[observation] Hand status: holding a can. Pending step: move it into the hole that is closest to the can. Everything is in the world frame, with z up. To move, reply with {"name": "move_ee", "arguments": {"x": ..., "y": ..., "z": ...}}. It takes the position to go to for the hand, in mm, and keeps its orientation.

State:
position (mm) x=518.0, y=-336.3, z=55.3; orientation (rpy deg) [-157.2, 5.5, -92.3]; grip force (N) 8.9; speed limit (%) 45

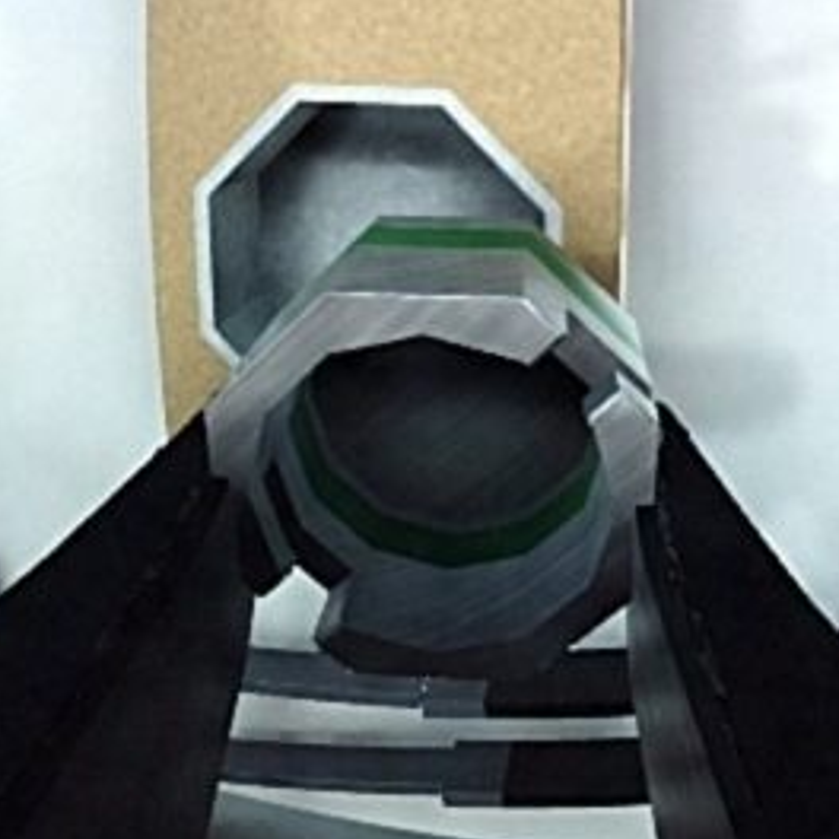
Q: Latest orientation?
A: [-157.2, 5.5, -92.3]
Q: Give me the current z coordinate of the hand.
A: 55.3
